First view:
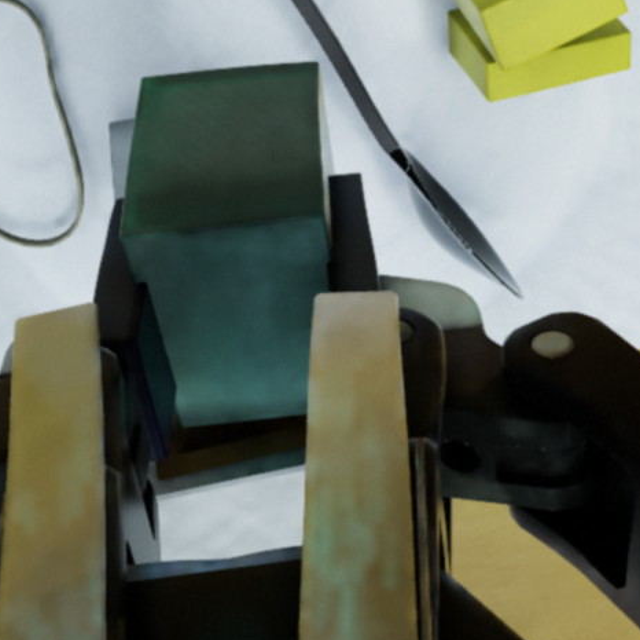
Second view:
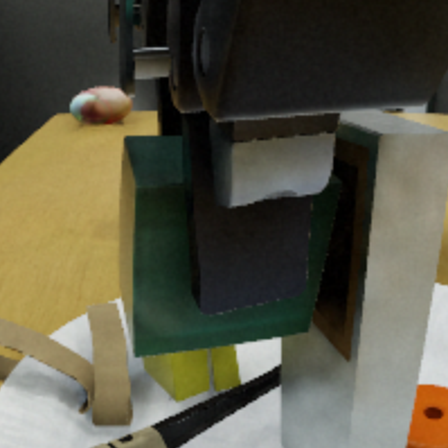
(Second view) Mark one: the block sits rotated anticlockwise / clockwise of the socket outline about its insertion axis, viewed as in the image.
clockwise
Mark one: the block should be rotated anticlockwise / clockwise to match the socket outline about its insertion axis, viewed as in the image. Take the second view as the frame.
anticlockwise
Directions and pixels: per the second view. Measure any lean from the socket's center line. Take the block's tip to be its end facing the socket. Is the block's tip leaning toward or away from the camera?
It's leaning away from the camera.
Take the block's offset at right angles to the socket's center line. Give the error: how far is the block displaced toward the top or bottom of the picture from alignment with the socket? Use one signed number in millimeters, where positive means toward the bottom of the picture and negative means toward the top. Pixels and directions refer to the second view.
-1 mm
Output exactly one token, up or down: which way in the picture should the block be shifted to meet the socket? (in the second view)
down
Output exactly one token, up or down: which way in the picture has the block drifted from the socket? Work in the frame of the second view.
up
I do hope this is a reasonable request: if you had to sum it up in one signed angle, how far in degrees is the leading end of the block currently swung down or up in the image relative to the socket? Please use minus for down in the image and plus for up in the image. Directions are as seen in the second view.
-3°
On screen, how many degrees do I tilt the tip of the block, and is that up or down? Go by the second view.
3°, up
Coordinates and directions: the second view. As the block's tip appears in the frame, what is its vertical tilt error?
Tip tilted down
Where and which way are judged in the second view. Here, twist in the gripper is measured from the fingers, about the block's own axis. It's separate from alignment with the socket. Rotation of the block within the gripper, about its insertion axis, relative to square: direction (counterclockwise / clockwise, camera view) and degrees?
clockwise, 2°
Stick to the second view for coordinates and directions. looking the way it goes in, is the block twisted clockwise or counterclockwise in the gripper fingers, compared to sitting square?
clockwise
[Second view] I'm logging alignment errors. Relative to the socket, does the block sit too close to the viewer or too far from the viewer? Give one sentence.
It sits too far from the viewer.
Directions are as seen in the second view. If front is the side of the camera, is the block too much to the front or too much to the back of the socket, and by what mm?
Too much to the back, 3 mm.
